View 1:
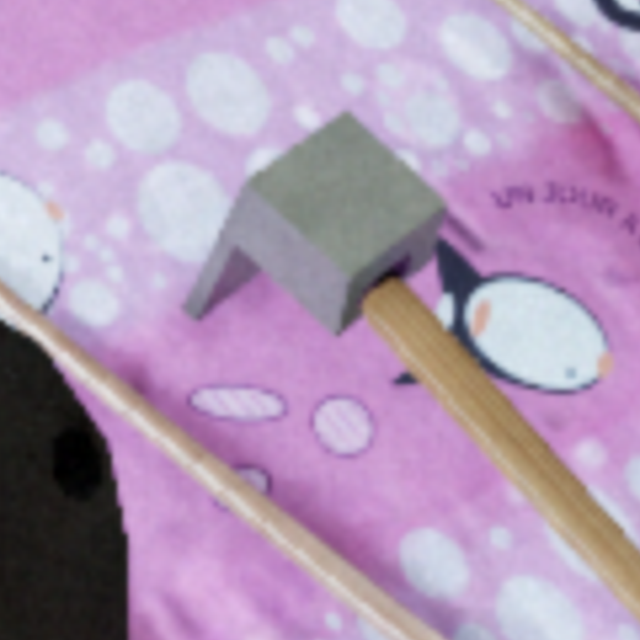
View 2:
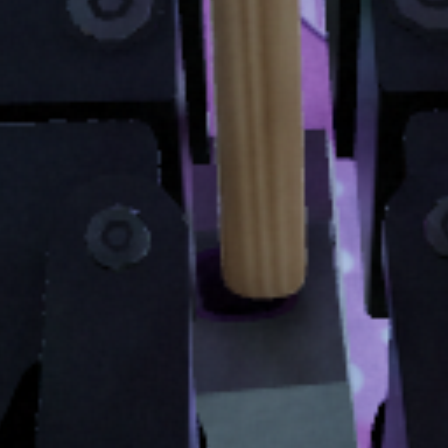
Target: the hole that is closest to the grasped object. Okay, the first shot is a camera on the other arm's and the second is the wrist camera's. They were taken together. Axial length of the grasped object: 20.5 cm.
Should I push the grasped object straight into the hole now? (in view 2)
Not yet. Swing the grasped object's rear end 4° left and 5° towards the camera, pivoting on its leading end. Move the grasped object 3 mm left and 1 mm away from the camera. Then guide it straight in.
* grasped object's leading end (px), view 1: (377, 290)
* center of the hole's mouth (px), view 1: (385, 281)
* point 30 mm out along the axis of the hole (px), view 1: (491, 378)
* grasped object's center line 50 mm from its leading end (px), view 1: (538, 476)
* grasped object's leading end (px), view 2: (264, 281)
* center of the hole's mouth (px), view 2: (241, 282)
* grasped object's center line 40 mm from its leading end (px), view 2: (257, 68)
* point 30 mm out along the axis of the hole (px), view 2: (217, 150)
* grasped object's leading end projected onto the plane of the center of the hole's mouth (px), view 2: (264, 283)
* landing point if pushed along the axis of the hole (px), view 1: (375, 289)
